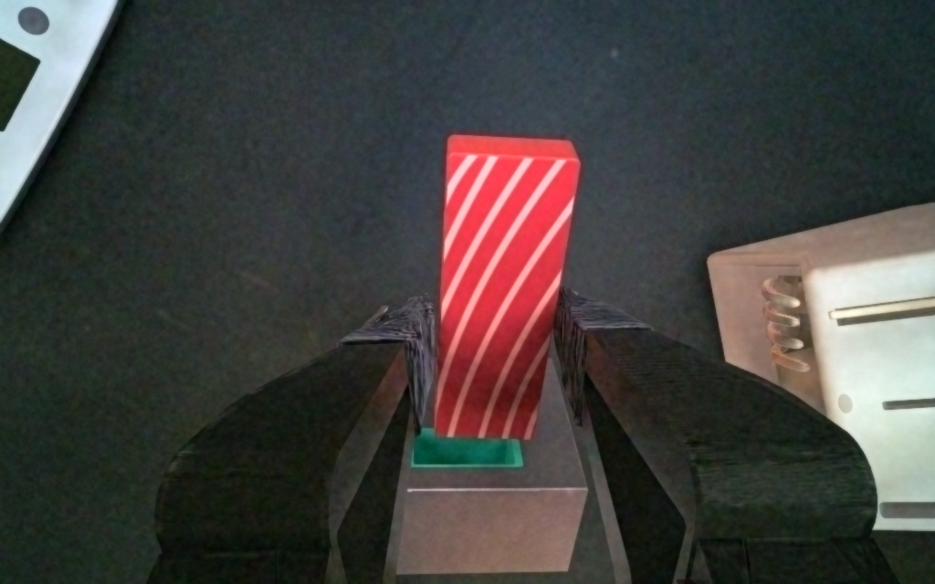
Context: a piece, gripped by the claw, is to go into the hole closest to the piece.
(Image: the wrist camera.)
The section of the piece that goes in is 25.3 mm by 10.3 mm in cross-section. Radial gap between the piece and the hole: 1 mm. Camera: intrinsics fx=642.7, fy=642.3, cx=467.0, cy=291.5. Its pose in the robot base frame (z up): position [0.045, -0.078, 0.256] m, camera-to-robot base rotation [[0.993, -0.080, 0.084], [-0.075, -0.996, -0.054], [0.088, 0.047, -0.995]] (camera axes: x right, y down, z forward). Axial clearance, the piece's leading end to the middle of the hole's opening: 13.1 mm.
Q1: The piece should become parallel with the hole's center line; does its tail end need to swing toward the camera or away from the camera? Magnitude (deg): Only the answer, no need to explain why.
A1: 0°
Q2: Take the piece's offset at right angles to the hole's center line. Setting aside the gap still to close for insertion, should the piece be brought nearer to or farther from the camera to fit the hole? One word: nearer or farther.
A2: farther
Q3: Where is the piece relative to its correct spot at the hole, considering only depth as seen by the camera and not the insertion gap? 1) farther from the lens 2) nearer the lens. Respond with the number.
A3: 2
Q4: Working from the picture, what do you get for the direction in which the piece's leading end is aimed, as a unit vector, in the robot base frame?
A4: [-0.08, -0.85, -0.52]
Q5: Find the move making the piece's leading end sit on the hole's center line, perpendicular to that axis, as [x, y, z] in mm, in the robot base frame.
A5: [-3.8, 2.7, -3.9]
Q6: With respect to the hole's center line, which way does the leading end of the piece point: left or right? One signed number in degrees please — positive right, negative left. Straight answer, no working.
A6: 0
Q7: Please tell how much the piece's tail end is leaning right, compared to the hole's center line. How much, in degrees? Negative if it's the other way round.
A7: 0
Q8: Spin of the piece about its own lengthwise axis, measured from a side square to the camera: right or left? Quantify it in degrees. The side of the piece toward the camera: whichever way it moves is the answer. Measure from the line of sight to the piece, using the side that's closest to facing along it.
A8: right, 7°
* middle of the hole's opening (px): [463, 447]
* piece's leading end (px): [483, 424]
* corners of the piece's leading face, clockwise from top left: [434, 408], [530, 411], [534, 440], [433, 438]
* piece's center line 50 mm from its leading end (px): [501, 258]
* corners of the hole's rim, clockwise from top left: [413, 430], [510, 430], [515, 464], [413, 464]
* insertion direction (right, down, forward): [-0.07, 0.83, 0.55]
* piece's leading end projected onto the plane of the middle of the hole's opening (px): [479, 459]
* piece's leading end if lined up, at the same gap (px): [466, 412]
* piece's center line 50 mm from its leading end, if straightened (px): [501, 257]
